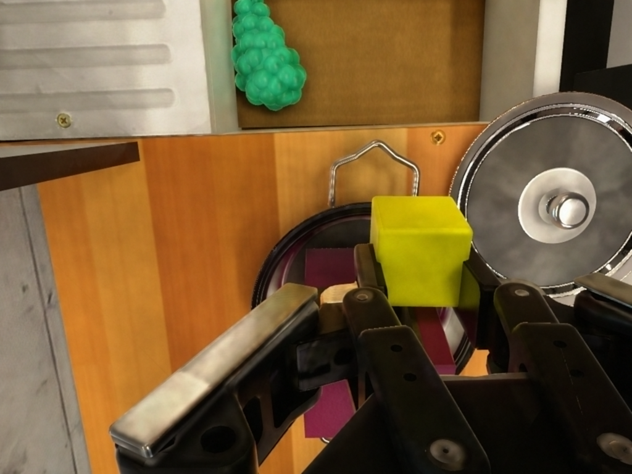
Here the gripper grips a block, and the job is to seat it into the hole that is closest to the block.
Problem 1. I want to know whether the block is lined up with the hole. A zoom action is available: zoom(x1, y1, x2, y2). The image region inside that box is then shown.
zoom(250, 110, 530, 390)
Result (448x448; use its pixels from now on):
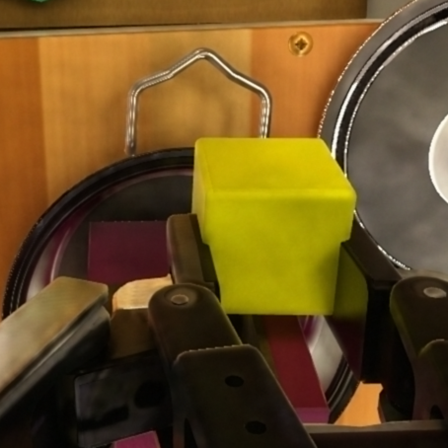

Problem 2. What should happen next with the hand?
Tilt the block's rear end 5 deg toward the camera, pivoting on its leading end. Move the block 15 mm left and 10 mm toward the camera. Then guide it straight in.

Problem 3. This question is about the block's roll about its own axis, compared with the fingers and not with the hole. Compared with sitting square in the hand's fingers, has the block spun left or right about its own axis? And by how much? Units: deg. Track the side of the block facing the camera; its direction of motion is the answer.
1 deg left
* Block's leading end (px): (258, 279)
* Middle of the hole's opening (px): (185, 332)
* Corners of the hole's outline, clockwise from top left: (114, 289), (244, 287), (268, 382), (115, 385)
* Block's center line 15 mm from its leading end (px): (264, 221)
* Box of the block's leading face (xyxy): [189, 246, 339, 318]
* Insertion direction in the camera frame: [0.03, 0.85, 0.52]
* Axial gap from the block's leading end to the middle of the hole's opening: 9 mm
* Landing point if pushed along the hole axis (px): (255, 310)
